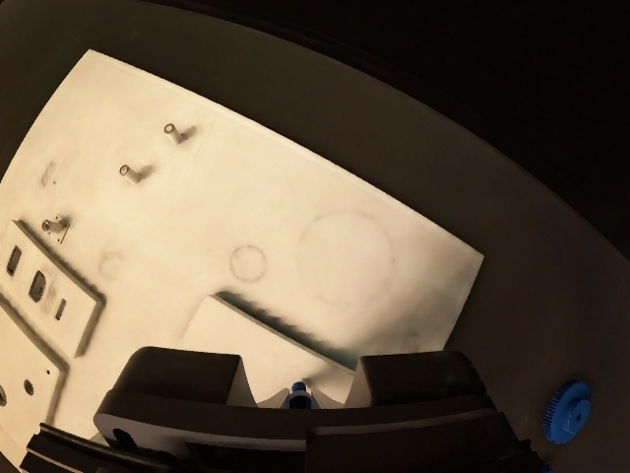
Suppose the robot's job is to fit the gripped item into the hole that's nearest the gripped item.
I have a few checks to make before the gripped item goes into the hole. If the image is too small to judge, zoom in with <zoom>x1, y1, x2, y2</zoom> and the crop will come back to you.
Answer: <zoom>250, 330, 350, 430</zoom>
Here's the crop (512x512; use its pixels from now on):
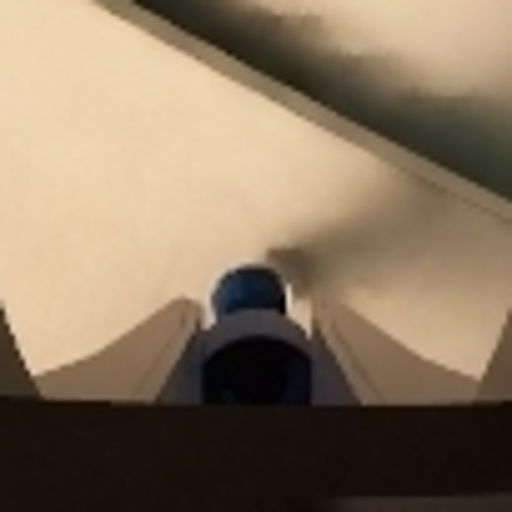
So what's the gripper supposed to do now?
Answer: Shift the gripped item 2 mm away from the viewer. Then push it straight in.
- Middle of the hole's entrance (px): [251, 301]
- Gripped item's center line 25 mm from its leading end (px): [257, 382]
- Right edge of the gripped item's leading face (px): [285, 295]
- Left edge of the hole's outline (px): [212, 304]
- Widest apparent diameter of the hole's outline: 78 px
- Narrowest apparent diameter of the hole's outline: 71 px
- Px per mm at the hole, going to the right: 8.7
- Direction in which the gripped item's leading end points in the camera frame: [-0.08, 0.13, 0.99]
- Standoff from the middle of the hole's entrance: 5 mm
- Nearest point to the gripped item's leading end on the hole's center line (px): [253, 315]
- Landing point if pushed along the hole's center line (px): [248, 284]
